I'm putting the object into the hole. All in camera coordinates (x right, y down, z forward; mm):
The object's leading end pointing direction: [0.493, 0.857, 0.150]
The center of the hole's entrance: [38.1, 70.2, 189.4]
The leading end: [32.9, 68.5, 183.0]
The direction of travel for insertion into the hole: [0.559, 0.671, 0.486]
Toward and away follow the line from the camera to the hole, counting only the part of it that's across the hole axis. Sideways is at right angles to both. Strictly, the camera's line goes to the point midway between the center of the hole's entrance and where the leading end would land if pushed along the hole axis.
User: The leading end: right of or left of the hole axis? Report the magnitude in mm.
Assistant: Left, 3.4 mm

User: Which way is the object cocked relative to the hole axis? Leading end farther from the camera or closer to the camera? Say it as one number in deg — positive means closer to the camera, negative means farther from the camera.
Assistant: +19

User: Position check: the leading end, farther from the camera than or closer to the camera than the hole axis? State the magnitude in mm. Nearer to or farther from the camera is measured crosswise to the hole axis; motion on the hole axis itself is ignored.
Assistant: Closer, 2.9 mm
